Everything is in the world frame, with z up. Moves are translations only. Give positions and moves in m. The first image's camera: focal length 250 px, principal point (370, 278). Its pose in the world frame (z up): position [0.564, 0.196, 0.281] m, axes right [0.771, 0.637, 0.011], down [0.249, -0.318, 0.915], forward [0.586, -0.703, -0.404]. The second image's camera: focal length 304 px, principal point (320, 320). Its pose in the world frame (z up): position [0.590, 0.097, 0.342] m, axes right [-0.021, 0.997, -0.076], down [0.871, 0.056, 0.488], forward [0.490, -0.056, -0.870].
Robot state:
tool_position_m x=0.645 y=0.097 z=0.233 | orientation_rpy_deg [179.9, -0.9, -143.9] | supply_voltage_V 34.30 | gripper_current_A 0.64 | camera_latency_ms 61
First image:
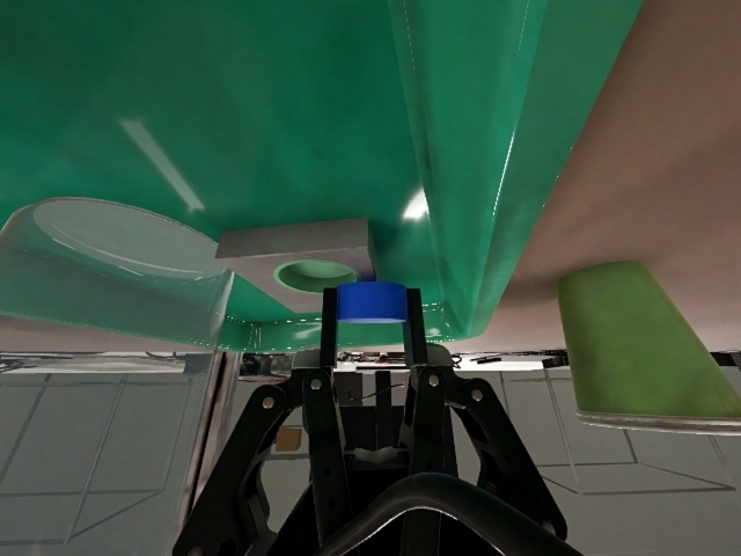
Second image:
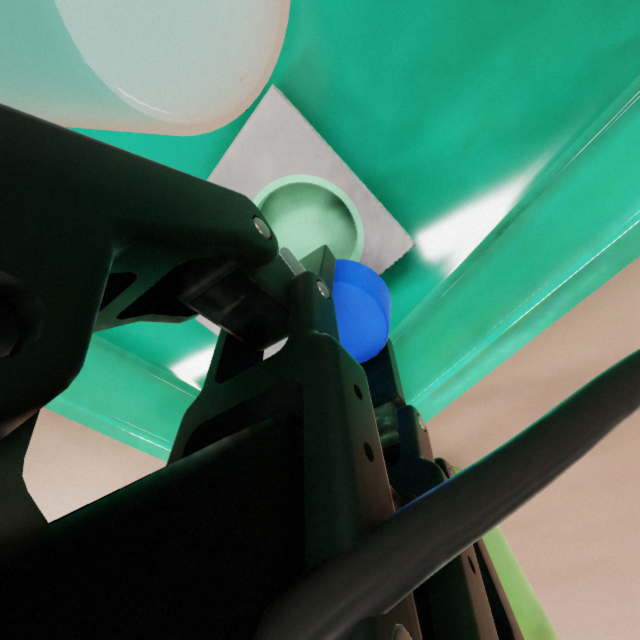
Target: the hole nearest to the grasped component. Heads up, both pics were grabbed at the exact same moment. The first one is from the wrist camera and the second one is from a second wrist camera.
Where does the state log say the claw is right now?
x=0.645 y=0.097 z=0.233
